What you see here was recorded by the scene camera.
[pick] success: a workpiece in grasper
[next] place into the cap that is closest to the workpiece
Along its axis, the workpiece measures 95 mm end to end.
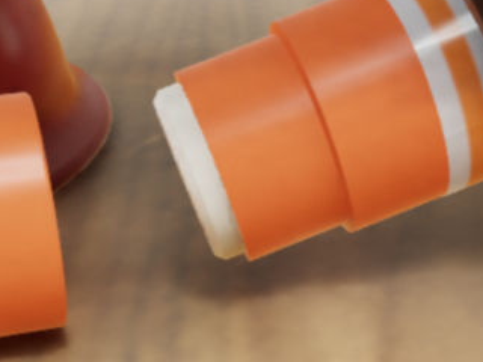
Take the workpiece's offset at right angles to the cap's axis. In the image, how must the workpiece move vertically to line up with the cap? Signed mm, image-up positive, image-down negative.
-1.4 mm

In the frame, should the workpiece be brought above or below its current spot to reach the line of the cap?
Below

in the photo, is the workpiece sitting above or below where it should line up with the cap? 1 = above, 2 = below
1

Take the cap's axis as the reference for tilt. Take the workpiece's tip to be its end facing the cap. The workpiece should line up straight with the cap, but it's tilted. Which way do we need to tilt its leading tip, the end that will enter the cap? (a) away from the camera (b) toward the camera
b

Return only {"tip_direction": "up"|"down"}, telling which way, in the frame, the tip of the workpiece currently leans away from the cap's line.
{"tip_direction": "down"}

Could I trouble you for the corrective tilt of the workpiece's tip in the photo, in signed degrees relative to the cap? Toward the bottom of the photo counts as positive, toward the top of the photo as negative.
-13.8°
